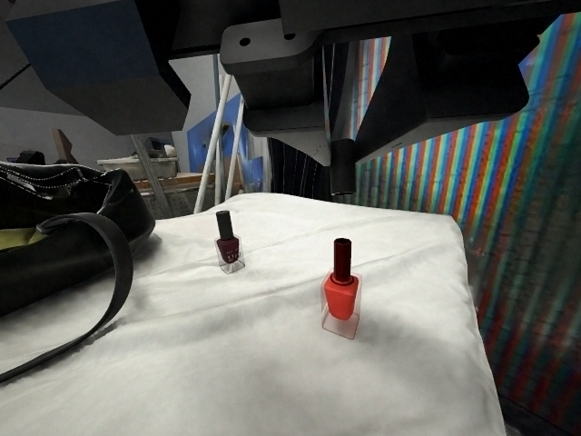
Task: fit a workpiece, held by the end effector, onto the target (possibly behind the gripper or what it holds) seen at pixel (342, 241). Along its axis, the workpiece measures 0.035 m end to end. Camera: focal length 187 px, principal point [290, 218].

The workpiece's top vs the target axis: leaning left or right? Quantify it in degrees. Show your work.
Bottom at [343, 193]
30 mm back along its center line: [341, 149]
If it were straight, that would be at [344, 147]
The difference has a component of 2.8 px left
At about 1.58 px/mm, that's 2.8 / 1.58 = 1.8 mm
Its top leans asin(1.8 / 30) = 3° that way, so its bottom points right
Final answer: 3° left
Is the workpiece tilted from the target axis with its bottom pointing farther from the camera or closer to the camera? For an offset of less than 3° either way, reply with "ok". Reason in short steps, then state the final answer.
If it were straight, the workpiece would be seen about 79° from end-on
It's seen about 96° from end-on
Its top leans 96 - 79 = 17° farther from the camera, so its bottom points closer to the camera
Final answer: closer
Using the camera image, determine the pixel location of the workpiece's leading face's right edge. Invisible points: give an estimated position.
[356, 192]
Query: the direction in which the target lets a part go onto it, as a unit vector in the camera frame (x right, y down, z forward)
[0.07, 0.95, 0.30]
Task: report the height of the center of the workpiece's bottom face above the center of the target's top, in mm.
35.1
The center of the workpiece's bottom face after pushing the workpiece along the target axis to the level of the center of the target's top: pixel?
[342, 240]
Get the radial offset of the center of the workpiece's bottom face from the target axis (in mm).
0.6
